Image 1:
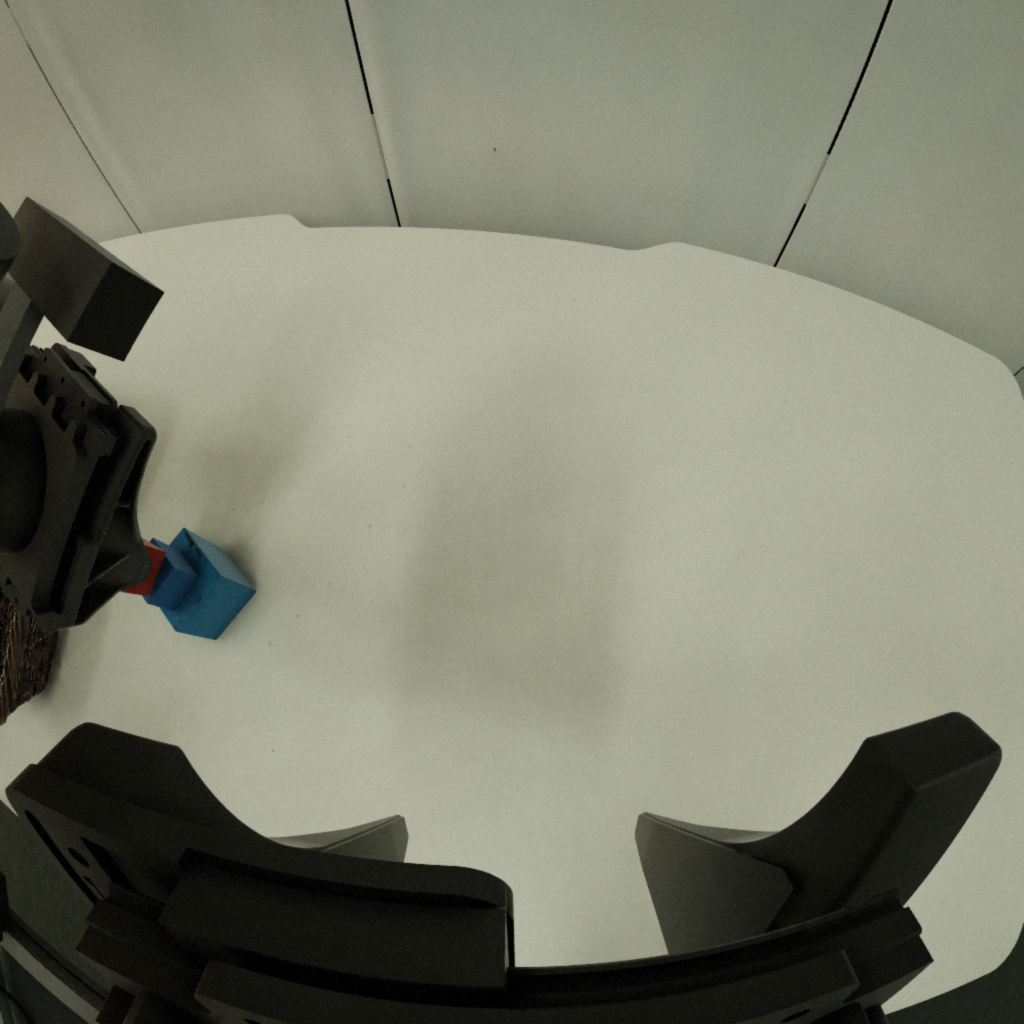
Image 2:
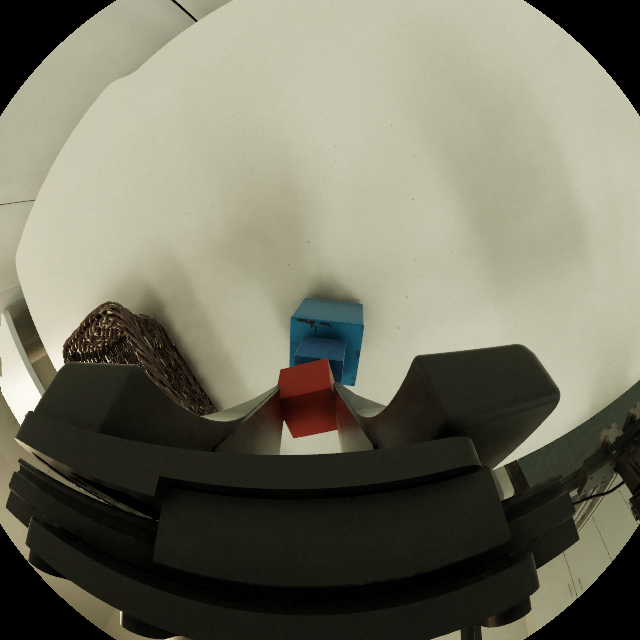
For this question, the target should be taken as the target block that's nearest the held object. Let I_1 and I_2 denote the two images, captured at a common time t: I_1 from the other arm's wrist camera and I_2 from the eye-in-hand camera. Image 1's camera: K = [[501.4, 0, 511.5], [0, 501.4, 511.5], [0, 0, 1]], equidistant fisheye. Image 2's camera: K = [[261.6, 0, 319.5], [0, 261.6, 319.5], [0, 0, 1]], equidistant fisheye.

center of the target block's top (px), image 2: (317, 379)
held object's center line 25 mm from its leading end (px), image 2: (310, 410)

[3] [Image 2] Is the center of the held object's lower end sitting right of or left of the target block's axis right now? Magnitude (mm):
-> left, 3.3 mm

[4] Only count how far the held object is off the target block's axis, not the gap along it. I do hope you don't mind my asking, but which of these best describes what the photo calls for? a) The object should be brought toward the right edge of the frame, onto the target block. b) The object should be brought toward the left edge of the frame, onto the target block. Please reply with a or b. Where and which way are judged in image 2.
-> a

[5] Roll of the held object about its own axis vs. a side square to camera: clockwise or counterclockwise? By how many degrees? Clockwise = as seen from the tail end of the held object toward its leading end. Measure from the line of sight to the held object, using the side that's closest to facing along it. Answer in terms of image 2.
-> counterclockwise, 16°
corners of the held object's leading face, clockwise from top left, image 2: (279, 369), (327, 357), (339, 396), (295, 406)
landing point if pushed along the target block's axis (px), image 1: (146, 566)
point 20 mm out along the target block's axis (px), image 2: (311, 399)
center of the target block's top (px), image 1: (149, 569)
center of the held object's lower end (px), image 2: (310, 383)

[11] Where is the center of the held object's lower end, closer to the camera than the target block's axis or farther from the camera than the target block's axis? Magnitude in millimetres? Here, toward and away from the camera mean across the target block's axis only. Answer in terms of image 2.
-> farther, 0.9 mm
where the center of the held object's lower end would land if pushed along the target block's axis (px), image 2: (311, 378)

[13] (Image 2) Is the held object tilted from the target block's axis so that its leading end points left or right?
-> left

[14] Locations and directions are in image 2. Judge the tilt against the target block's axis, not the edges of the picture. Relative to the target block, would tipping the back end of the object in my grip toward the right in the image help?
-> No
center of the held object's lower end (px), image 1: (141, 564)
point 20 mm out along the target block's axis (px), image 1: (128, 561)
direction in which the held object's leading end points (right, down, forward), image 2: [-0.03, -0.36, 0.93]

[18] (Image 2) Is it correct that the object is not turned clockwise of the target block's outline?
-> Yes

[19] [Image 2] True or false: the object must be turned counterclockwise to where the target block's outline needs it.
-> False
